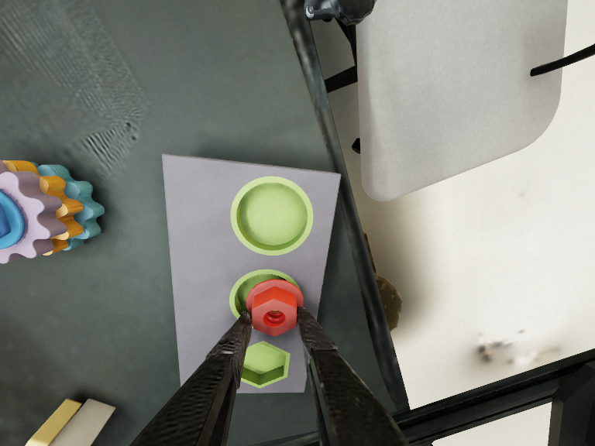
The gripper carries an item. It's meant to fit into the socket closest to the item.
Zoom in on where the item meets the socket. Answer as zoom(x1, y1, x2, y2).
zoom(210, 240, 360, 390)
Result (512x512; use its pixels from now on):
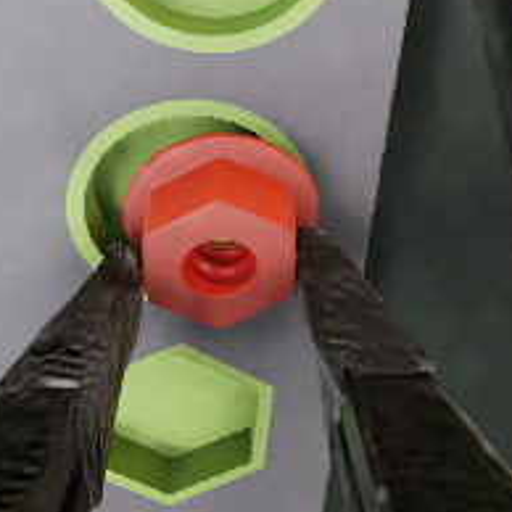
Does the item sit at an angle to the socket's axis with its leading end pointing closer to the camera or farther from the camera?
closer
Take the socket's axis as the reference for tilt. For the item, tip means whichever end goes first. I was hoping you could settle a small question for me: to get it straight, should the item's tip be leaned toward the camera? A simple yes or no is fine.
No
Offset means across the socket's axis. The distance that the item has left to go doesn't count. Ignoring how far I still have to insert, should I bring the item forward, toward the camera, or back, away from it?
I should bring it back.
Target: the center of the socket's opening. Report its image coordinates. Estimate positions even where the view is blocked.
(191, 208)
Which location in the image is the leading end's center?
(222, 209)
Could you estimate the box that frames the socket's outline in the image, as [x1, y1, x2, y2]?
[83, 115, 296, 293]
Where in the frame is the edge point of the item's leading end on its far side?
(216, 281)
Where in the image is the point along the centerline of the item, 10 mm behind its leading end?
(220, 254)
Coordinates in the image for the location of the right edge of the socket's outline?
(296, 211)
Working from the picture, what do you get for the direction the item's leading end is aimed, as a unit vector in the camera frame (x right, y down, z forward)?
[-0.07, -0.37, 0.93]
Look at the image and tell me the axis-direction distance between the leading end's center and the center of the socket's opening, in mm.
2.2
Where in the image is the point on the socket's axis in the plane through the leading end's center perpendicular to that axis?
(190, 216)
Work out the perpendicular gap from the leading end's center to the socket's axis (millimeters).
5.8
